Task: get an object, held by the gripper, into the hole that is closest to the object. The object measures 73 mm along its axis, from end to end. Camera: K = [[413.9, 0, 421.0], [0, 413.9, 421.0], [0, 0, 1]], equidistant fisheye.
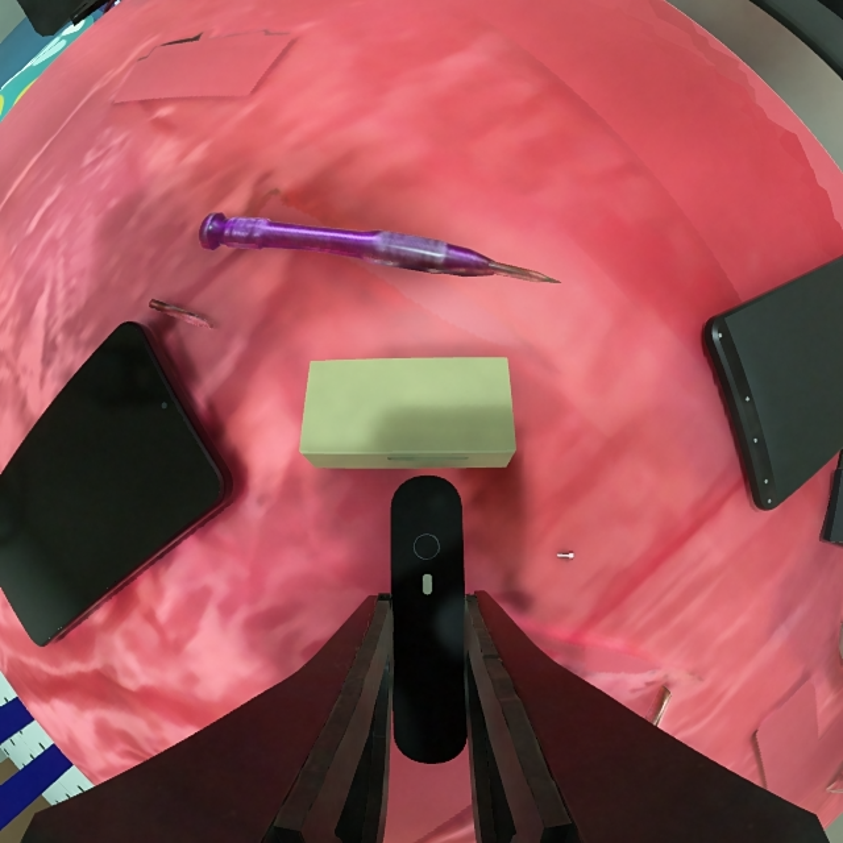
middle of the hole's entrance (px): (427, 458)
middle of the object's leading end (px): (425, 475)
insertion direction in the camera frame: [0.00, -0.92, 0.38]
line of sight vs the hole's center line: 73°
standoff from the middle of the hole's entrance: 2 mm
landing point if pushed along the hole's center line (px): (425, 466)
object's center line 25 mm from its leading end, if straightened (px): (425, 577)
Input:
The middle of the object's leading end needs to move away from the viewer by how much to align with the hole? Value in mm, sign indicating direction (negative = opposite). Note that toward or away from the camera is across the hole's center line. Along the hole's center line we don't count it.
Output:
-7
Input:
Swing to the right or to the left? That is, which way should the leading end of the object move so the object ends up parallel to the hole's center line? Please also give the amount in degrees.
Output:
right, 1°
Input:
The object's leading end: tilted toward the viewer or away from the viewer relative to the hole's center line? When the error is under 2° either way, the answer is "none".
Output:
none
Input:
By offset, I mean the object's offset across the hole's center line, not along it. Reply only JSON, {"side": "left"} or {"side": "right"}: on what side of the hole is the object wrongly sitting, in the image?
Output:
{"side": "left"}
